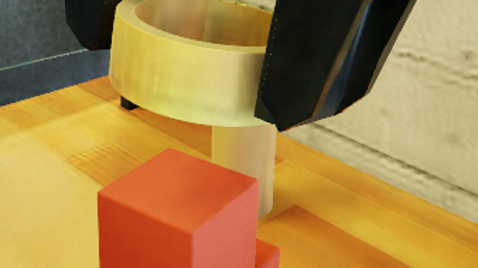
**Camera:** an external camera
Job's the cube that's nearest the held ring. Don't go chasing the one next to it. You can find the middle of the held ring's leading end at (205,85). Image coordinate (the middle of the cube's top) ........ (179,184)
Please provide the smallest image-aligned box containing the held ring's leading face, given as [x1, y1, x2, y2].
[108, 52, 300, 127]
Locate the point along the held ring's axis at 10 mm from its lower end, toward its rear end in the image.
(212,40)
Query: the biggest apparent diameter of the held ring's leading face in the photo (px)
193
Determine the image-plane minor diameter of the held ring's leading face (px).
70
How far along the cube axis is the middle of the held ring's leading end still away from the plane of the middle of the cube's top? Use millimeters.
32 mm
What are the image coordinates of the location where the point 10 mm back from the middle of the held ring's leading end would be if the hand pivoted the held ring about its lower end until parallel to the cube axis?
(205,40)
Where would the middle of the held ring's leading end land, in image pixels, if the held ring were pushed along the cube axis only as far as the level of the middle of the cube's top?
(203,214)
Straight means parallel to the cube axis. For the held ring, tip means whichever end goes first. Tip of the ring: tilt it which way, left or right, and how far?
7.6° to the right
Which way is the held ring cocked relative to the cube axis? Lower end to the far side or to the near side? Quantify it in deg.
1.4 degrees to the near side
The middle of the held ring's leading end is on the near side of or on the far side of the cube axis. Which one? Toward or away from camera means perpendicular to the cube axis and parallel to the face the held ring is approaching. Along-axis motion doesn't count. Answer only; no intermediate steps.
near side
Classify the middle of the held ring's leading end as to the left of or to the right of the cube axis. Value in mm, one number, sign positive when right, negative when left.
+6
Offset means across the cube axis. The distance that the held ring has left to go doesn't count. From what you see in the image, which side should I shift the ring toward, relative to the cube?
The left
